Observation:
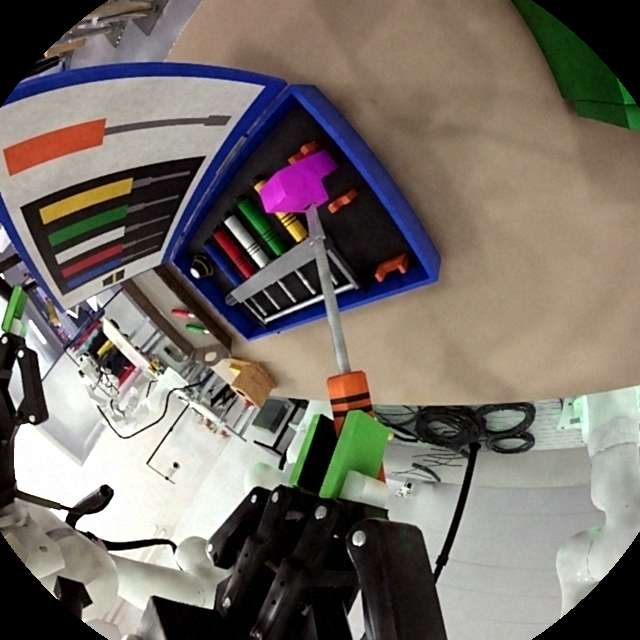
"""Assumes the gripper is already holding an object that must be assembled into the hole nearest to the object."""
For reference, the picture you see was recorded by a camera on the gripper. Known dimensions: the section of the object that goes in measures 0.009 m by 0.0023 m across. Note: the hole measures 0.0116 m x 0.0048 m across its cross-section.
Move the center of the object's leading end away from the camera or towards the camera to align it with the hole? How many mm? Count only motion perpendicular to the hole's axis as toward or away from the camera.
18 mm away

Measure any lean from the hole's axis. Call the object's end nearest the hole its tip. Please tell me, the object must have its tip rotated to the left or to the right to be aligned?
To the left.

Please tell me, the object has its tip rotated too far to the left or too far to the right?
Too far to the right.

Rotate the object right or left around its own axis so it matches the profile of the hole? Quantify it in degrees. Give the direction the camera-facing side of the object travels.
Can't tell exactly from this view: somewhere between 18° left and 14° right. A closer look or another angle would help.

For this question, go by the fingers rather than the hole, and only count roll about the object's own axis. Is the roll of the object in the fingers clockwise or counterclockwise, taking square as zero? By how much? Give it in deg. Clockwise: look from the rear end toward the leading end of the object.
Can't tell exactly from this view: somewhere between 14° clockwise and 18° counterclockwise. I'd look again from closer, or from another side.

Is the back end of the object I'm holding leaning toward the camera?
Yes.

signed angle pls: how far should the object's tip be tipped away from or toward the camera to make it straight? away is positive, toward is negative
-20°

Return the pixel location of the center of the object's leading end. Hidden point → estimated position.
(310, 207)

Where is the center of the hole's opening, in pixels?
(310, 206)

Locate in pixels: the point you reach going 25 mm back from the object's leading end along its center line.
(317, 240)

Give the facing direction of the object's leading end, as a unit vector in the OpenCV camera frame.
[-0.18, -0.94, 0.28]

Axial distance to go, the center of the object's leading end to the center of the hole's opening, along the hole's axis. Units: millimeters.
8 mm

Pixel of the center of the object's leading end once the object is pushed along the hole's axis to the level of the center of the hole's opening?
(306, 197)
